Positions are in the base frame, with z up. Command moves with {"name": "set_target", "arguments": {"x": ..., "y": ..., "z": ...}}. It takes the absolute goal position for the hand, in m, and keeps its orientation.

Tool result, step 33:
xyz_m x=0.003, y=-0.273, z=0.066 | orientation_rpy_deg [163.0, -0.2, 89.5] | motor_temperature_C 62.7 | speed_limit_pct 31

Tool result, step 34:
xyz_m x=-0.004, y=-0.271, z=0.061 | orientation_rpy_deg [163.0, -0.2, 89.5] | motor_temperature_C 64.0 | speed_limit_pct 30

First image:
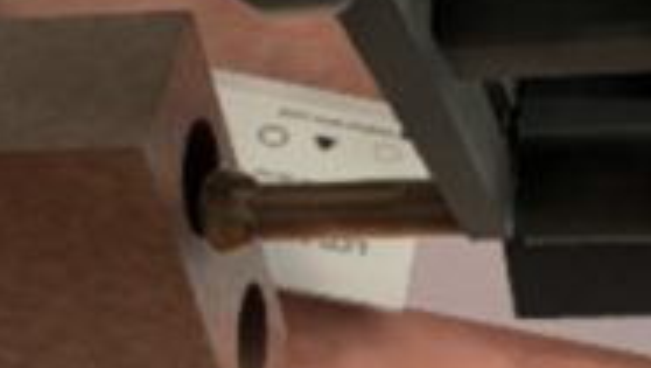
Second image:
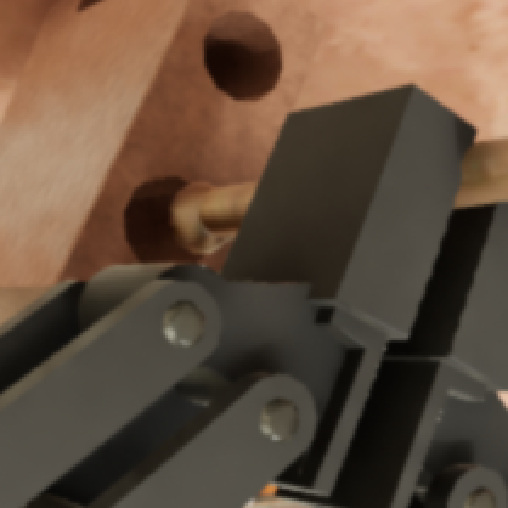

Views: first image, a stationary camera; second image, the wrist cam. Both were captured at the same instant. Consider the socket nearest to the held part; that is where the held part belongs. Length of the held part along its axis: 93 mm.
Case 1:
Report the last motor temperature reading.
64.0 C

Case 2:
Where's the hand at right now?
x=-0.004, y=-0.271, z=0.061

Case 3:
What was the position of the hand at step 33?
x=0.003, y=-0.273, z=0.066
